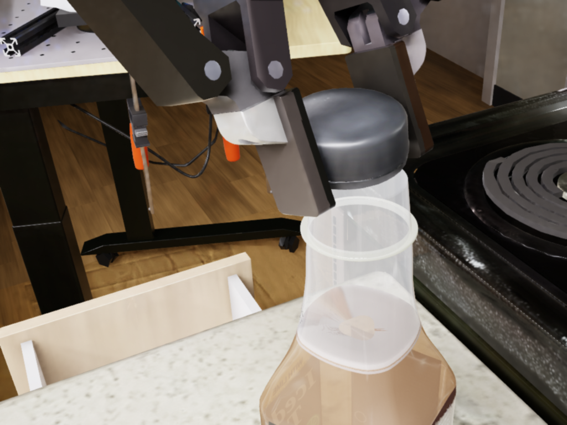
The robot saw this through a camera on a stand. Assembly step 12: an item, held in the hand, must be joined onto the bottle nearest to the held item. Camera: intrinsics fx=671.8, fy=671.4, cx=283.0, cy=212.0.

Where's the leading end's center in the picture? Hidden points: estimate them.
[345, 156]
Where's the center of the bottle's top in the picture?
[359, 177]
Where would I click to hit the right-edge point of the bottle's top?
[408, 176]
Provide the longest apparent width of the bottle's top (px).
97 px
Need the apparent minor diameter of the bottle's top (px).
46 px
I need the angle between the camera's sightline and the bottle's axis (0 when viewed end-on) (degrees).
61.2°
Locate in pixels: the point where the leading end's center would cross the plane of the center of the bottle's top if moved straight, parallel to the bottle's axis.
[345, 167]
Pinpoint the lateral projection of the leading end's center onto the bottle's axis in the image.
[359, 166]
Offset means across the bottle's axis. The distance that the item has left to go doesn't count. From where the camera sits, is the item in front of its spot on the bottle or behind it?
behind
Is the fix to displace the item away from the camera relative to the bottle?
No
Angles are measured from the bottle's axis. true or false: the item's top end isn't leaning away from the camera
true
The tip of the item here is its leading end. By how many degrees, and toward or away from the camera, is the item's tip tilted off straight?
4.4 degrees, away from the camera.
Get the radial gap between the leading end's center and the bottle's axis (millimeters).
8.2 mm
